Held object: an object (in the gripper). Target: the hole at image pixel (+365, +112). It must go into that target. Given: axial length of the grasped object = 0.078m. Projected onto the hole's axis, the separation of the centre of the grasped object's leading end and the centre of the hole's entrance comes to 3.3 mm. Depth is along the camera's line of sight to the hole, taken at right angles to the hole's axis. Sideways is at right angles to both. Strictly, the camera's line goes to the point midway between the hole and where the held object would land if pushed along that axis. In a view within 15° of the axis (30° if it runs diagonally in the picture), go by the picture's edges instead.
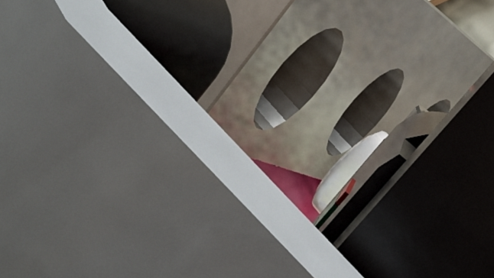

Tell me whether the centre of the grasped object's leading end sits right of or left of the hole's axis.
Left
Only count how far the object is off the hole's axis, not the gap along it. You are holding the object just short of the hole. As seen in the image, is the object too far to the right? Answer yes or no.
No
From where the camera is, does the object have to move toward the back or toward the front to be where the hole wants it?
front
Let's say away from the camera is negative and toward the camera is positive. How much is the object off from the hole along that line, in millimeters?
-6 mm
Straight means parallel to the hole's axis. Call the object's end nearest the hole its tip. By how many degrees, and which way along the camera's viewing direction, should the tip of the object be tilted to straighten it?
10° away from the camera
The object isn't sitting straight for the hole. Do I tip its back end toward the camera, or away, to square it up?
Toward
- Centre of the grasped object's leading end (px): (345, 165)
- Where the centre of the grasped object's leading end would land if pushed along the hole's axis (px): (337, 156)
